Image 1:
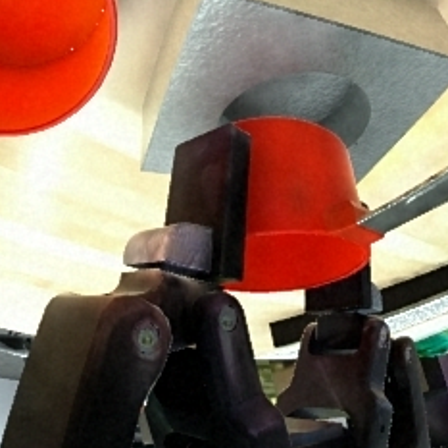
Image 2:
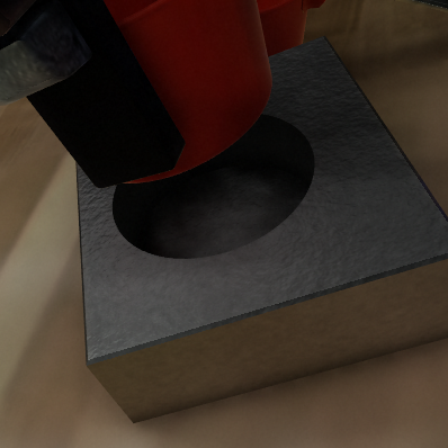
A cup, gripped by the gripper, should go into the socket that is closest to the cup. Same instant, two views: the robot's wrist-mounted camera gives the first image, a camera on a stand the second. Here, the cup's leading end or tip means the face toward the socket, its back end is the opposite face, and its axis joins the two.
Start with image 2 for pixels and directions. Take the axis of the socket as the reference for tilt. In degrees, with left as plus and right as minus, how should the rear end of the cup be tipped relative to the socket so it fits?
-3°
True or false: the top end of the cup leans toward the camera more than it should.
False
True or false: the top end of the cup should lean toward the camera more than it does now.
True
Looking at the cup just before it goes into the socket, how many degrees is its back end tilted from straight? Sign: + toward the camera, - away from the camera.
-5°
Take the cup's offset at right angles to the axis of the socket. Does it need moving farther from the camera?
No.
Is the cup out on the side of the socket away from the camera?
Yes
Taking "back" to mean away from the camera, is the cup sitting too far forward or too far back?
too far back
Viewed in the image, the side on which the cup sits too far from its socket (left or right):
Left
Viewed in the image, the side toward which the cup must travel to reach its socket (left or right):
Right
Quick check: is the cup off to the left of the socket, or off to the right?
It's off to the left.
